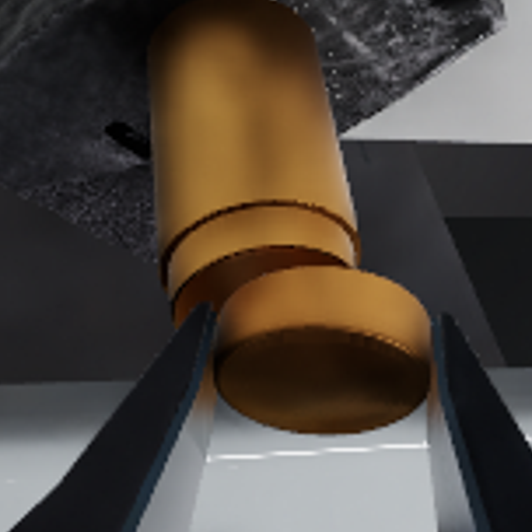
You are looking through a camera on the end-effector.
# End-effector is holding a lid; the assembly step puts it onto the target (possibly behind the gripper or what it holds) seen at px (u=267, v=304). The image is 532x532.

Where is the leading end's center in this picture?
[325, 329]

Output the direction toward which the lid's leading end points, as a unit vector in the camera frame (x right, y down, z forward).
[0.00, -0.74, 0.67]

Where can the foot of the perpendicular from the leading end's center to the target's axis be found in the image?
[272, 334]

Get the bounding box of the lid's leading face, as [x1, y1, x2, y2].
[219, 265, 430, 382]

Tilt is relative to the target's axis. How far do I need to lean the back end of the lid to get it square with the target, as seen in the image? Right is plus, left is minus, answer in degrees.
11°

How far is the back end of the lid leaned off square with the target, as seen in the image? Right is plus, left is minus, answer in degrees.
-11°

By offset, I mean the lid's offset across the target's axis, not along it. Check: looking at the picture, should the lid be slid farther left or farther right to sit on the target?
Farther left

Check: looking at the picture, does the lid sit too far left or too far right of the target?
Too far right

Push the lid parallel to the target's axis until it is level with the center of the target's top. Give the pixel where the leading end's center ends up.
[320, 299]

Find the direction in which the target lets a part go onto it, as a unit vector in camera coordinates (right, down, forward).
[-0.19, -0.74, 0.64]

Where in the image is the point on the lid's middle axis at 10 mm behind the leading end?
[322, 384]

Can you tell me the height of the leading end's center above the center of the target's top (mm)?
6 mm

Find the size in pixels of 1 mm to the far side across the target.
3.6
